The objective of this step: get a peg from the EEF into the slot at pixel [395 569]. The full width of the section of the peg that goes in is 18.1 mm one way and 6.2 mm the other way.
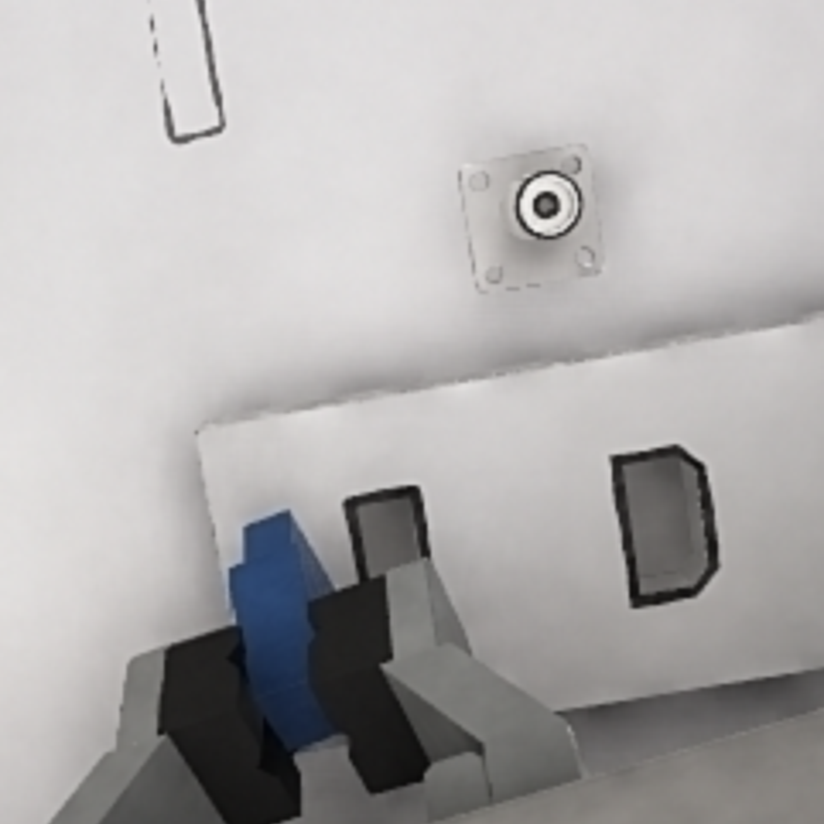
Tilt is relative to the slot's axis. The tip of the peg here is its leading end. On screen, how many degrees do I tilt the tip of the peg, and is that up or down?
27°, down

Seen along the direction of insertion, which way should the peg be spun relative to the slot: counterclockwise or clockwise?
It should be spun clockwise.

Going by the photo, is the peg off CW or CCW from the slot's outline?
It's off 15° CCW.

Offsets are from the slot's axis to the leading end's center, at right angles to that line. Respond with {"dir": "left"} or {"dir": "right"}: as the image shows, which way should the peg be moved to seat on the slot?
{"dir": "right"}

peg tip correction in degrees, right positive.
3

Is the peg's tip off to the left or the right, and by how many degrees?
The left, 3°

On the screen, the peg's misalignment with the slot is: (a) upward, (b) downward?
(a) upward

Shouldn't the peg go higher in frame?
No
